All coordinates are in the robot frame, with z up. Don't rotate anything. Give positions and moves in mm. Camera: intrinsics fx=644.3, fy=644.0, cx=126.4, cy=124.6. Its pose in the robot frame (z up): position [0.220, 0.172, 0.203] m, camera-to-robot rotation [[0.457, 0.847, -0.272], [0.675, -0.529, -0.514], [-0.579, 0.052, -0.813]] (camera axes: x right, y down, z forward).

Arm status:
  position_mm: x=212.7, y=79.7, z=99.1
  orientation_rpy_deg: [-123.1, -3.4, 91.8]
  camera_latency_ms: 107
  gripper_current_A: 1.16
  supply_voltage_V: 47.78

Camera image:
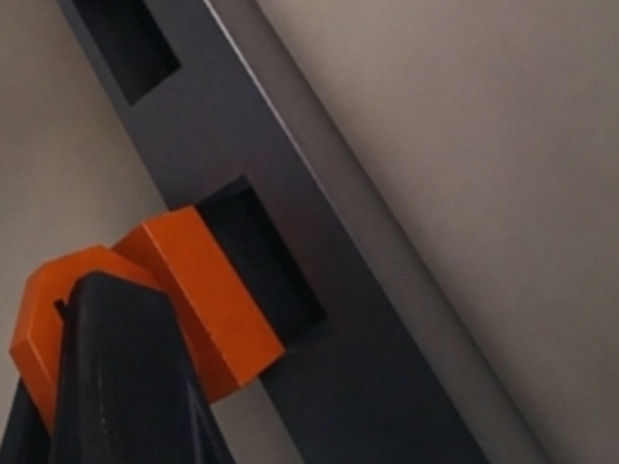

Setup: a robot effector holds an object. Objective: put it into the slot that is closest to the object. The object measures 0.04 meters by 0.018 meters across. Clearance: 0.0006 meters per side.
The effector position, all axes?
x=212.7, y=79.7, z=99.1
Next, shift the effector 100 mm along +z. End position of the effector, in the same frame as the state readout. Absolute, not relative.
x=212.7, y=79.7, z=199.1
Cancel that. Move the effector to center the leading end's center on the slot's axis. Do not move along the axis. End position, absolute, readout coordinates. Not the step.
x=212.7, y=92.7, z=99.1
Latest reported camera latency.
107 ms
